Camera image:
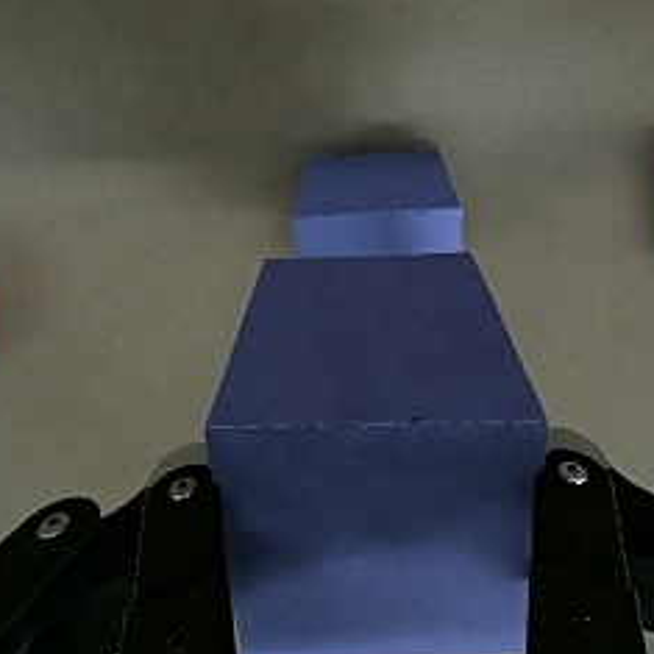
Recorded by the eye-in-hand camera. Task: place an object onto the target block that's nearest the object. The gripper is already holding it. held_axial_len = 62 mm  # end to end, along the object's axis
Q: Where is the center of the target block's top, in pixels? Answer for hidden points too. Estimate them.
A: (381, 283)
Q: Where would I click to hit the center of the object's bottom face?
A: (371, 340)
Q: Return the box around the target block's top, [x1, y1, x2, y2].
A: [290, 206, 464, 350]
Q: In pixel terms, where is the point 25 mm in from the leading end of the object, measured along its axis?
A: (374, 402)
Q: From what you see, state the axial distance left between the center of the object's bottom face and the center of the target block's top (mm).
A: 36
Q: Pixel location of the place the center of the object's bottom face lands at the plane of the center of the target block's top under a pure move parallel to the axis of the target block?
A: (368, 270)
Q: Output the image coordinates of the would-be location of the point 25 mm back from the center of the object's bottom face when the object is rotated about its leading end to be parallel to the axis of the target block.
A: (375, 412)
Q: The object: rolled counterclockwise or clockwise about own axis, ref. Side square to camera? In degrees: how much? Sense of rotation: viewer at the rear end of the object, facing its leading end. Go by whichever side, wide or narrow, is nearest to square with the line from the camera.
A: 1 degree counterclockwise
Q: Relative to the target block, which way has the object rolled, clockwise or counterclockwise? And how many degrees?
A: 1 degree clockwise
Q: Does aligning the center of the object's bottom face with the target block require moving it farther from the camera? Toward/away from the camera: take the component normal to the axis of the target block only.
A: yes
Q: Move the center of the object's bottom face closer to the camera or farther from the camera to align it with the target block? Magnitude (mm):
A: 6 mm farther
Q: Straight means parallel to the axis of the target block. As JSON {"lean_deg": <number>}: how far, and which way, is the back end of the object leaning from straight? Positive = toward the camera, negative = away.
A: {"lean_deg": 7}
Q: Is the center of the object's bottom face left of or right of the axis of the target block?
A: left
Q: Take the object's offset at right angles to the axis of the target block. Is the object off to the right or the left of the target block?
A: It's off to the left.
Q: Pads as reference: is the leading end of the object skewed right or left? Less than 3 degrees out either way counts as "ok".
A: ok
